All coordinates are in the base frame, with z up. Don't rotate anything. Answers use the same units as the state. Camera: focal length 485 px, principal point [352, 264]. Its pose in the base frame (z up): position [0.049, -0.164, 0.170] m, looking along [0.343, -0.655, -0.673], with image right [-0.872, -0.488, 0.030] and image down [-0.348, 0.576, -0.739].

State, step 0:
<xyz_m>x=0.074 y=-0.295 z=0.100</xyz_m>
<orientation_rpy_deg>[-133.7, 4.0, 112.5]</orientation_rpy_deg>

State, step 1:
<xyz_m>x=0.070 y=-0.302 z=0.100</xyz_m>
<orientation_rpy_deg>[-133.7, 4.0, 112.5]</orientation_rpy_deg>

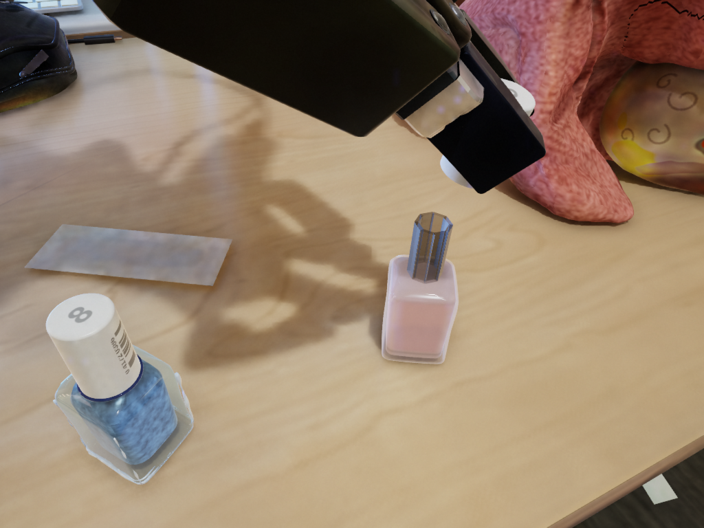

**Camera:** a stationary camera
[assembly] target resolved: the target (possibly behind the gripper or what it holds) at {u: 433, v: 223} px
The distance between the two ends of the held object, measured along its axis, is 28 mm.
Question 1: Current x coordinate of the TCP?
0.070

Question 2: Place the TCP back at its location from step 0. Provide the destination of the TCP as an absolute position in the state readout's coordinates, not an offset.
x=0.074 y=-0.295 z=0.100

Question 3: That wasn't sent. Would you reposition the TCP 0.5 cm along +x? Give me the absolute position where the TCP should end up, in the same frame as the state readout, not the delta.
x=0.075 y=-0.302 z=0.100
